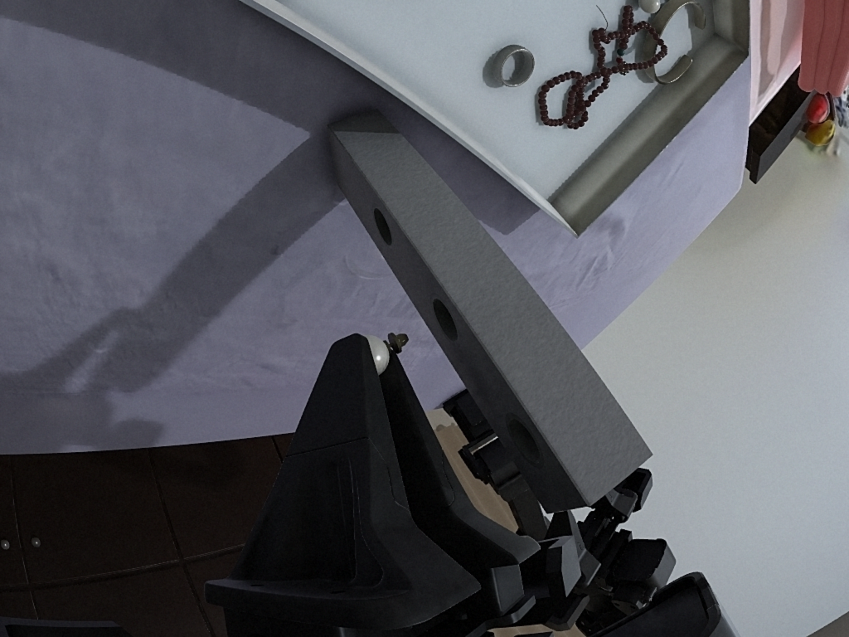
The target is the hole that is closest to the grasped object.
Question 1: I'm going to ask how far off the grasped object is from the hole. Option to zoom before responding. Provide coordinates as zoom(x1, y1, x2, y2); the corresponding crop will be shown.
zoom(370, 270, 490, 390)
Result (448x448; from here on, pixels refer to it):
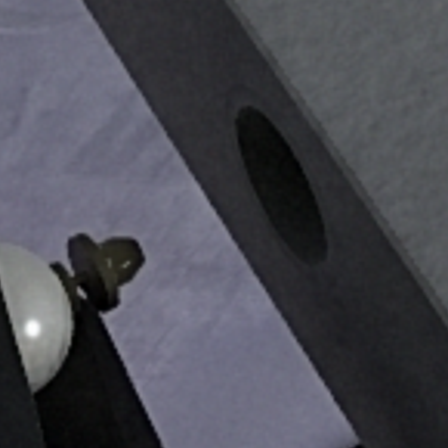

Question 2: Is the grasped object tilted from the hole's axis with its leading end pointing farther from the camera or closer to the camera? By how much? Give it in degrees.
farther, 7.9°

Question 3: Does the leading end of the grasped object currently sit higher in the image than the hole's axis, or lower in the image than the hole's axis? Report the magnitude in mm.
0 mm
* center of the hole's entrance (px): [280, 187]
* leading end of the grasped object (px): [139, 249]
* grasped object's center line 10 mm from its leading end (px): [34, 302]
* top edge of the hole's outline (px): [241, 106]
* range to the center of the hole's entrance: 13.1 cm
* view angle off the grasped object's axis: 70.7°
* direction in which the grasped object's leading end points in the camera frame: [0.83, -0.40, 0.38]
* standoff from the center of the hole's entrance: 13 mm
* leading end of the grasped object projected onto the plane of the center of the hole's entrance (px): [277, 182]
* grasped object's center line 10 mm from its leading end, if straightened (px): [31, 302]
